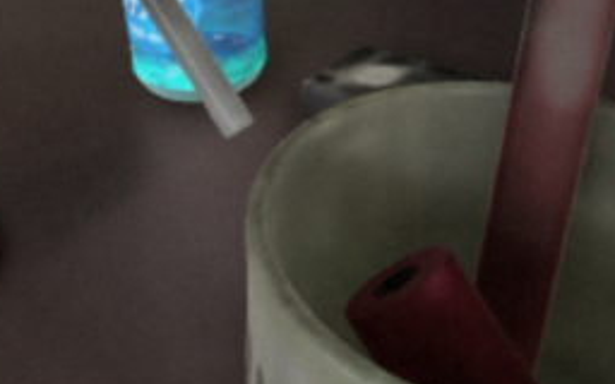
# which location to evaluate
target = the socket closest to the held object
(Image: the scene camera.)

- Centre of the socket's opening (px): (396, 280)
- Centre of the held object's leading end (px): (240, 130)
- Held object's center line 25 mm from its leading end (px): (172, 22)
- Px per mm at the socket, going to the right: 5.2
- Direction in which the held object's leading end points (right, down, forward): [0.53, 0.84, -0.06]
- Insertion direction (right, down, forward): [0.54, 0.84, -0.05]
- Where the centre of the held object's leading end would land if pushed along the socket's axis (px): (354, 309)
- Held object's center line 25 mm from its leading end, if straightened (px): (171, 22)
